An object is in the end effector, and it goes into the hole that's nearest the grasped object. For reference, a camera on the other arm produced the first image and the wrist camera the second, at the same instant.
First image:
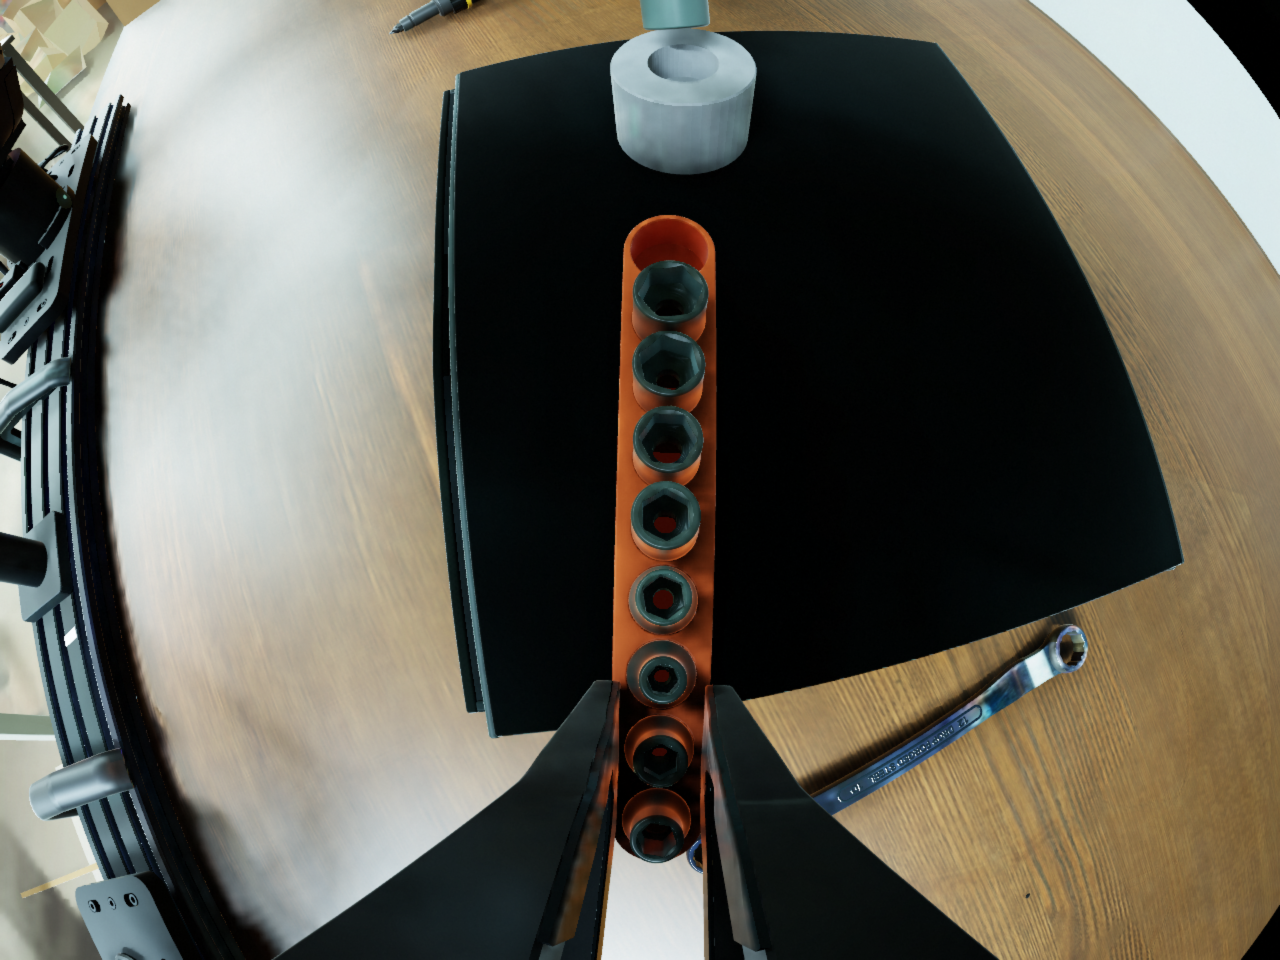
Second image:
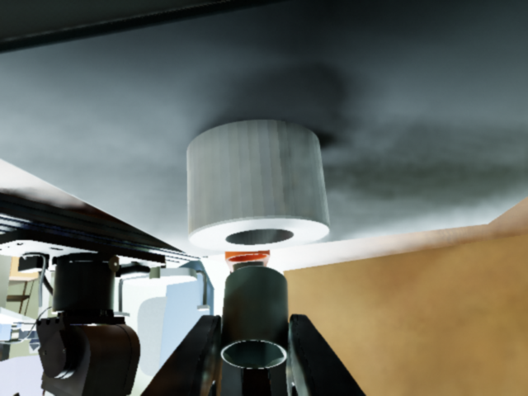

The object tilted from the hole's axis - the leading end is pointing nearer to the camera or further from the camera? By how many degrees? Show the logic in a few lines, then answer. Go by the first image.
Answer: If it were straight, the object would be seen about 59° from end-on
It's seen about 85° from end-on
Its back end leans 85 - 59 = 26° further from the camera, so its leading end points nearer to the camera
Final answer: nearer, 26°
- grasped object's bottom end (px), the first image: (676, 27)
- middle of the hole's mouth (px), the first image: (683, 62)
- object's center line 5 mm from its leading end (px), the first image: (674, 8)
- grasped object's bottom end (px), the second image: (256, 282)
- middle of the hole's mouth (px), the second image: (259, 237)
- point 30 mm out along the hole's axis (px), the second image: (268, 358)
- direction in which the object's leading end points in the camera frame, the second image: [0.01, -0.71, 0.70]
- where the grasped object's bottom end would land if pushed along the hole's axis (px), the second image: (253, 238)
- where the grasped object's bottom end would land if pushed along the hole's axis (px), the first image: (676, 63)
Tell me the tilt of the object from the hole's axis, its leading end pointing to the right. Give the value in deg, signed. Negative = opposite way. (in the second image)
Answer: +5
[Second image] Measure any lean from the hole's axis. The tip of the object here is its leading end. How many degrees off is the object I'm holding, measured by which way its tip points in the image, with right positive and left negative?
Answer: 5°
